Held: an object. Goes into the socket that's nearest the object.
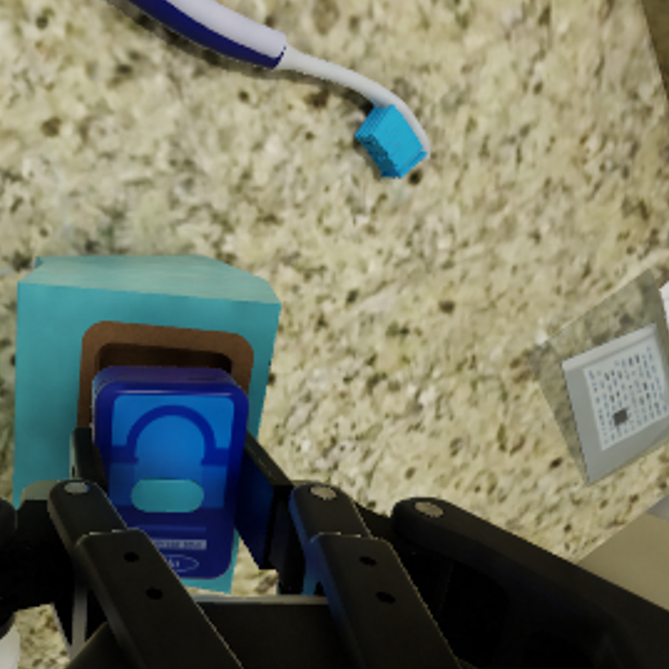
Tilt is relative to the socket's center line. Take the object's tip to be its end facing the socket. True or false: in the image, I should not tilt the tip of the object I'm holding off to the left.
True
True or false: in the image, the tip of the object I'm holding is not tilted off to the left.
False
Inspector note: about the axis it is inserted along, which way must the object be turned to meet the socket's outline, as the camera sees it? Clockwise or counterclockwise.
clockwise
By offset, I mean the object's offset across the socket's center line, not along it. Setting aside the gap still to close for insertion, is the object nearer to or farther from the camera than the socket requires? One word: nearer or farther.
farther
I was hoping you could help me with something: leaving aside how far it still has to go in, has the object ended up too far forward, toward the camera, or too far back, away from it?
back
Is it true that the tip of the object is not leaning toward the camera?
Yes
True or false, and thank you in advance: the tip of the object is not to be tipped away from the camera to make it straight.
True
